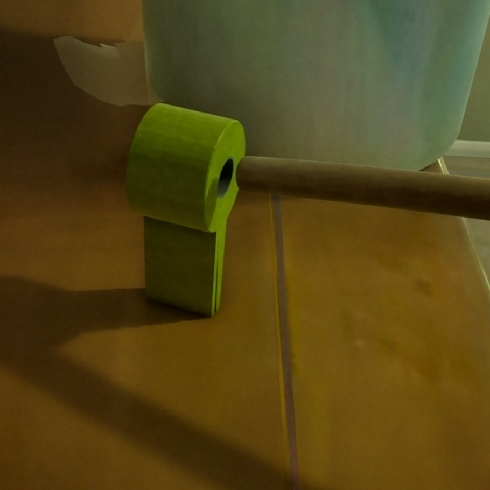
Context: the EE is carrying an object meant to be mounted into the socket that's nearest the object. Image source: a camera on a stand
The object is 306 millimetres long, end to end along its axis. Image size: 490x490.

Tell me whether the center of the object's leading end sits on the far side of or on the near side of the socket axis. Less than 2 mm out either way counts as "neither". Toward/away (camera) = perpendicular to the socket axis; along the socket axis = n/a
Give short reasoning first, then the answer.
Leading end at (239, 173), socket at (225, 177)
Gap along the axis ≈ 6.8 mm
Pushed straight in, it lands at (219, 168)
Its miss has a component of 8.3 px to the near side
Scale that way ≈ 0.91 px/mm
Offset = 8.3 / 0.91 = 9.1 mm
Final answer: near side

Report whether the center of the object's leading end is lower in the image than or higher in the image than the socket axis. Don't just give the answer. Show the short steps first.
Leading end at (239, 173), socket at (225, 177)
Gap along the axis ≈ 6.8 mm
Pushed straight in, it lands at (219, 168)
Its miss has a component of 7.1 px toward the top of the picture
Scale that way ≈ 3.14 px/mm
Offset = 7.1 / 3.14 = 2.3 mm
Final answer: higher

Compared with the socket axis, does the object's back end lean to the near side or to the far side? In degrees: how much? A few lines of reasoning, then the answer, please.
If it were straight, the object would be seen about 74° from end-on
It's seen about 66° from end-on
Its back end leans 74 - 66 = 8° to the near side, so its leading end points to the far side
Final answer: 8 degrees to the near side

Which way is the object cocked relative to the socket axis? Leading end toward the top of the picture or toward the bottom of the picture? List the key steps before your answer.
Leading end at (239, 173)
50 mm back along its center line: (395, 187)
If it were straight, that would be at (395, 211)
The difference has a component of 22.9 px toward the top of the picture
At about 3.4 px/mm, that's 22.9 / 3.4 = 6.7 mm
Its back end leans asin(6.7 / 50) = 8° that way, so its leading end points toward the bottom of the picture
Final answer: down

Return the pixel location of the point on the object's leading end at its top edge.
(241, 156)

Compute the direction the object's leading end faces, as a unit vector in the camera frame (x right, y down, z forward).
[-0.92, -0.12, 0.36]

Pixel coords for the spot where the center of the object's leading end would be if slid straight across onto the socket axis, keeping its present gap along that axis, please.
(245, 182)
